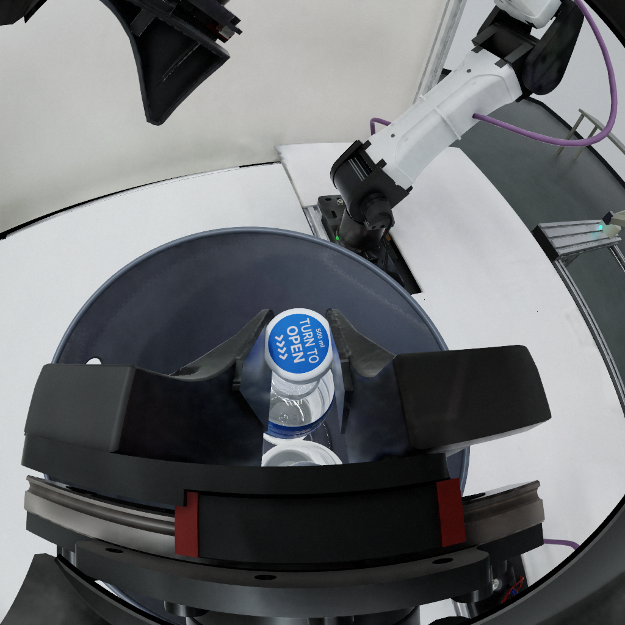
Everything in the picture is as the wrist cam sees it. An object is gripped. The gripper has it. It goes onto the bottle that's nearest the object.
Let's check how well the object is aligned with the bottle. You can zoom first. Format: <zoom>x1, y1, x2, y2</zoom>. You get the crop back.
<zoom>230, 300, 350, 420</zoom>
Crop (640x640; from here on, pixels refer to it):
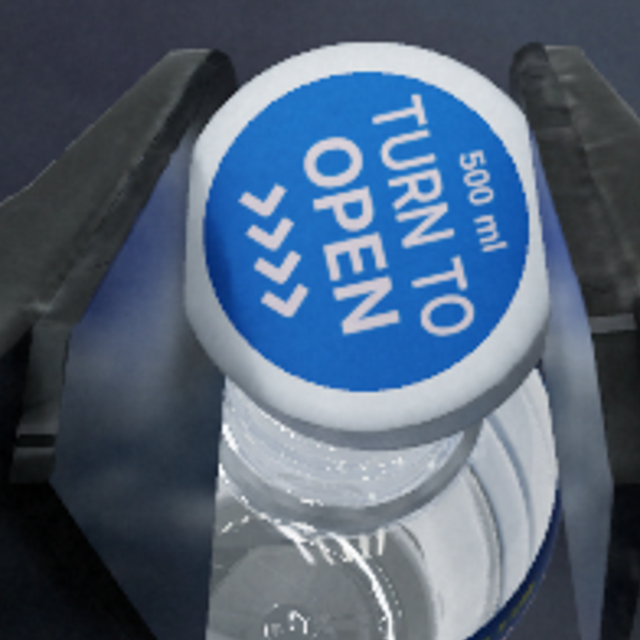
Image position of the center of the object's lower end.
(379, 266)
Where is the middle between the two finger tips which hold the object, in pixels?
(366, 30)
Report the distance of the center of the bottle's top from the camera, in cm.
16.3 cm
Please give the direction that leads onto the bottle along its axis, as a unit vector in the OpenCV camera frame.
[-0.12, 0.47, 0.88]
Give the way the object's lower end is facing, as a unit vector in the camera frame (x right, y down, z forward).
[0.03, 0.29, 0.96]
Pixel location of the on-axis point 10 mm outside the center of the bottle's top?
(359, 298)
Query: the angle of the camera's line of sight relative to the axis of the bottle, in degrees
19
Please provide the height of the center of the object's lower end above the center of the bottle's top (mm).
24.3
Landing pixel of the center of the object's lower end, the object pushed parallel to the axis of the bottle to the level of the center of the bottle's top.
(358, 355)
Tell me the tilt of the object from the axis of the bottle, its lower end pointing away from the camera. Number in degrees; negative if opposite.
+13
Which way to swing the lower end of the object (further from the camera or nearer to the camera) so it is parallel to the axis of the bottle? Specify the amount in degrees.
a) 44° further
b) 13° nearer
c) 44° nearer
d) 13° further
b
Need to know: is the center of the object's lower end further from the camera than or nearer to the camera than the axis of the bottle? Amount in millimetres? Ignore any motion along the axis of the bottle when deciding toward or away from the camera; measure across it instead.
2.1 mm nearer
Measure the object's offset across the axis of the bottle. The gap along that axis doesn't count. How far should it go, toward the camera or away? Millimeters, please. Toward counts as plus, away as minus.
-2.1 mm
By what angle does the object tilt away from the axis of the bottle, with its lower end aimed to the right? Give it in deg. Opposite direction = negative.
+6
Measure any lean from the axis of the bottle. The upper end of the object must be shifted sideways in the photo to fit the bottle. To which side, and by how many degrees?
Right, 6°
